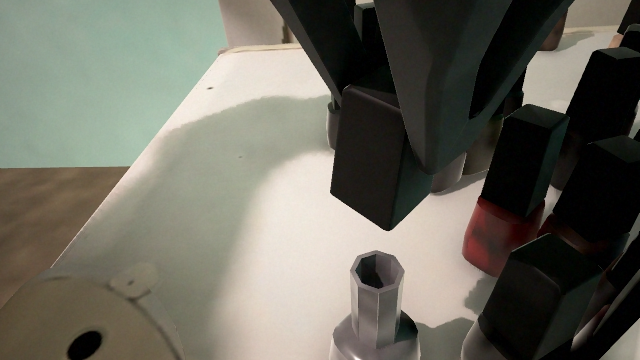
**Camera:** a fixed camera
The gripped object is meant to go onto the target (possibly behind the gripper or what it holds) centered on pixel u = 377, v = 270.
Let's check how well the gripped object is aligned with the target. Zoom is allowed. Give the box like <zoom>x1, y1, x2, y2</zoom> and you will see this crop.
<zoom>200, 0, 530, 330</zoom>
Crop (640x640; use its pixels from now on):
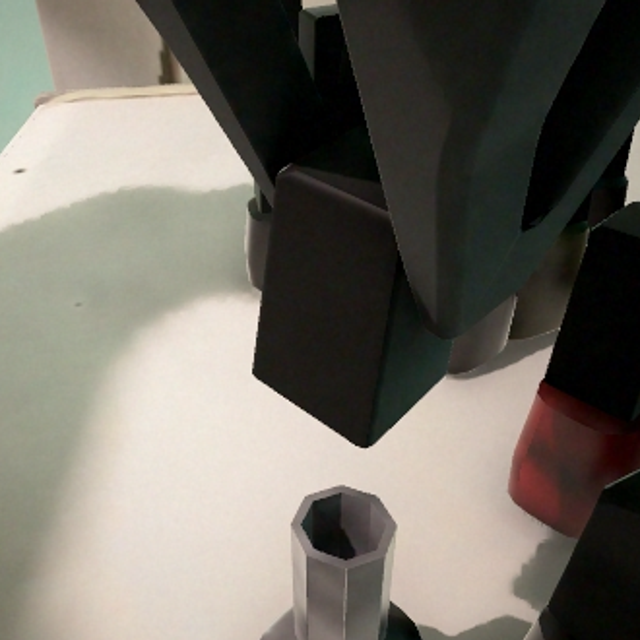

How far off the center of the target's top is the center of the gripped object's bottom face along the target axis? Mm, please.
21.8 mm

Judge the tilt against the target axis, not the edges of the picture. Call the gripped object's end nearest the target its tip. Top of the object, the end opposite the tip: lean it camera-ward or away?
Away

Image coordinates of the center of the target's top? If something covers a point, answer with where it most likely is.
(343, 524)

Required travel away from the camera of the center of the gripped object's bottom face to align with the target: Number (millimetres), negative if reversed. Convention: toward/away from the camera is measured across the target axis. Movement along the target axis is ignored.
-8.4

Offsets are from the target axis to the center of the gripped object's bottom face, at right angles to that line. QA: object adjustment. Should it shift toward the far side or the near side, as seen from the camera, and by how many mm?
Near side, 8.4 mm

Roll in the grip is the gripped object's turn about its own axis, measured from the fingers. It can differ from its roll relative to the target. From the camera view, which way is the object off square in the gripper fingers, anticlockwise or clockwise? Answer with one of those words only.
anticlockwise

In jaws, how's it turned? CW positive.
-6.9°

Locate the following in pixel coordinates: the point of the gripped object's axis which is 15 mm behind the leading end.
(363, 283)

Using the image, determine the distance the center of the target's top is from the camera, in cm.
10.7 cm

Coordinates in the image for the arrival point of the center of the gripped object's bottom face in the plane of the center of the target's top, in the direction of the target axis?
(346, 481)

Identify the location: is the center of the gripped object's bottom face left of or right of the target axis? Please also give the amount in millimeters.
0.2 mm right

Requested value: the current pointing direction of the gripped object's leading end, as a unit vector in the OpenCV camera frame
[0.00, 0.72, 0.69]

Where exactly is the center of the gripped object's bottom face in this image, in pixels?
(349, 371)

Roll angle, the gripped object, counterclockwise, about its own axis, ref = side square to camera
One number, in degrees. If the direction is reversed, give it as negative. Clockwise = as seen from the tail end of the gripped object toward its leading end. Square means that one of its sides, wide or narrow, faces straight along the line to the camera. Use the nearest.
-30.7
